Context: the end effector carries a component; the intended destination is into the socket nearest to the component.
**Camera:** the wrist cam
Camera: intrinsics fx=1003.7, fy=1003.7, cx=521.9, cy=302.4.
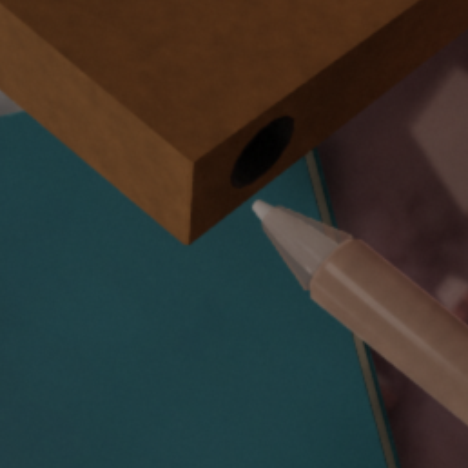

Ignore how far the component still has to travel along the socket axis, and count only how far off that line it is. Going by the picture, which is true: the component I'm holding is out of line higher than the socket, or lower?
lower
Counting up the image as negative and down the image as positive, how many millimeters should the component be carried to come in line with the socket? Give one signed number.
-6 mm
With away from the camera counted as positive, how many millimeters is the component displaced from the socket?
-7 mm
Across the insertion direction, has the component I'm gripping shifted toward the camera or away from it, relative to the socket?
It has shifted toward the camera.
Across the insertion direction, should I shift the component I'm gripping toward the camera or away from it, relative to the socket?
I should shift it away from the camera.
